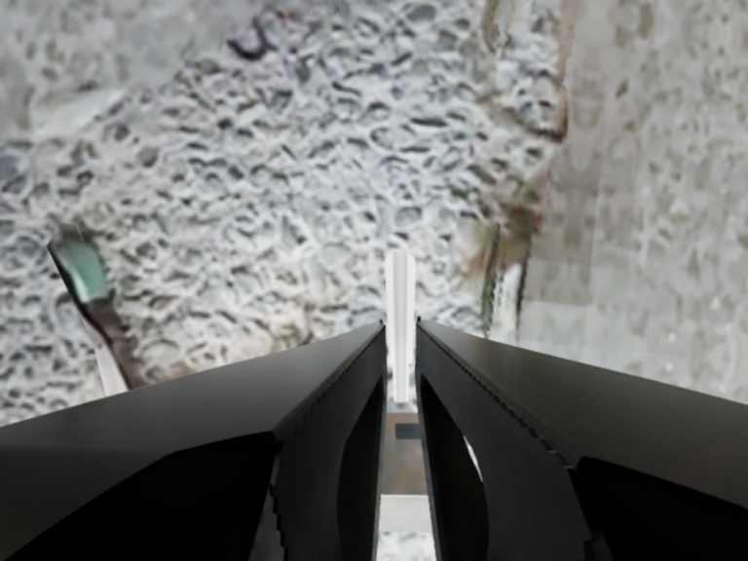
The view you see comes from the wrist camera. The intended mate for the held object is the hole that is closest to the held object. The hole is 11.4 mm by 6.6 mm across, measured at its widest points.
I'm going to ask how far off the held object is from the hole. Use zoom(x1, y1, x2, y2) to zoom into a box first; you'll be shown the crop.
zoom(350, 320, 470, 440)
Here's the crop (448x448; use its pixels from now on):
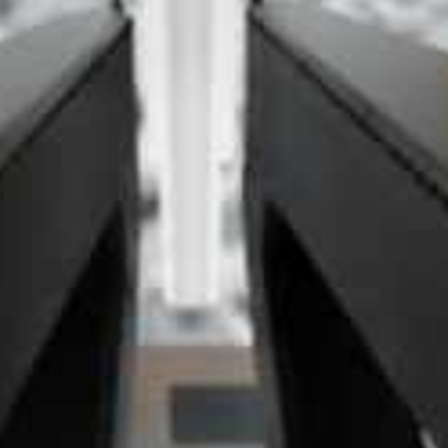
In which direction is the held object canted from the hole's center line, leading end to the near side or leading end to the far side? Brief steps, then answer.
If it were straight, the held object would be seen about 32° from end-on
It's seen about 29° from end-on
Its rear end leans 32 - 29 = 3° to the near side, so its leading end points to the far side
Answer: far side
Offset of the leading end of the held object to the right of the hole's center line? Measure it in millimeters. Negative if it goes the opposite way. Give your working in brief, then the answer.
Leading end at (190, 291), hole at (219, 413)
Gap along the axis ≈ 18.7 mm
Pushed straight in, it lands at (192, 386)
Its miss has a component of 27.0 px left
Scale that way ≈ 8.78 px/mm
Offset = 27.0 / 8.78 = 3.1 mm
Answer: -3.1
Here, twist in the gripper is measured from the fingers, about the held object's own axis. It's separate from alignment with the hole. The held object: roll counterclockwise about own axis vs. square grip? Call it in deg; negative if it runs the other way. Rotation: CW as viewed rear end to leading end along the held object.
1
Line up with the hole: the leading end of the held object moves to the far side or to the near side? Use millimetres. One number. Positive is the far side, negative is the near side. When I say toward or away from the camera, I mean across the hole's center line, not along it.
-2.9
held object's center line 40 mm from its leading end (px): (188, 28)
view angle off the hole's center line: 27°
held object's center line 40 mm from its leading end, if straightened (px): (185, 10)
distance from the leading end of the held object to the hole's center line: 4.2 mm
